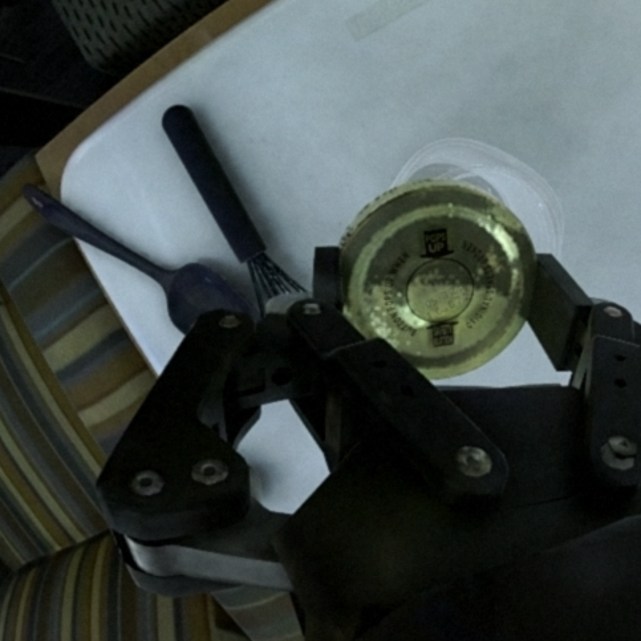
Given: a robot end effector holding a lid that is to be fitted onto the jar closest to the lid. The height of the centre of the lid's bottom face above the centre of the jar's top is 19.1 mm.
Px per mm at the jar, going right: 2.7

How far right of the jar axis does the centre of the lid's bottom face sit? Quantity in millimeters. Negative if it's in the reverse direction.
-20.1

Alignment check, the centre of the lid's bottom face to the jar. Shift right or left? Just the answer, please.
Right

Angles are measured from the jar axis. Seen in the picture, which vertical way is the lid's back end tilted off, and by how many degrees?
Down, 13°

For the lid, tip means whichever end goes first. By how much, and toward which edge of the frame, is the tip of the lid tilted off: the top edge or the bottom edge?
13° toward the top edge
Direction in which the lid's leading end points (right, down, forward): [-0.01, -0.37, 0.93]
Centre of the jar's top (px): [484, 250]
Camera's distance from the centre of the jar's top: 19.3 cm
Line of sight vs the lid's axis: 26°
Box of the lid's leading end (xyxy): [331, 177, 527, 364]
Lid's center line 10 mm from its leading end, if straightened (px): [435, 283]
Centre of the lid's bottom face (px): [432, 277]

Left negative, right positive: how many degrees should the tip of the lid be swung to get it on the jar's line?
8°

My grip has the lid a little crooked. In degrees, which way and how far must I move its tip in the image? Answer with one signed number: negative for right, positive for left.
-8°

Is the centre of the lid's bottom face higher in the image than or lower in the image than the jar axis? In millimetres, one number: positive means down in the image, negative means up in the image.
7.3

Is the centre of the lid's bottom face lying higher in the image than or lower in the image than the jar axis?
Lower
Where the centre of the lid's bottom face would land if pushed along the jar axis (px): [428, 269]
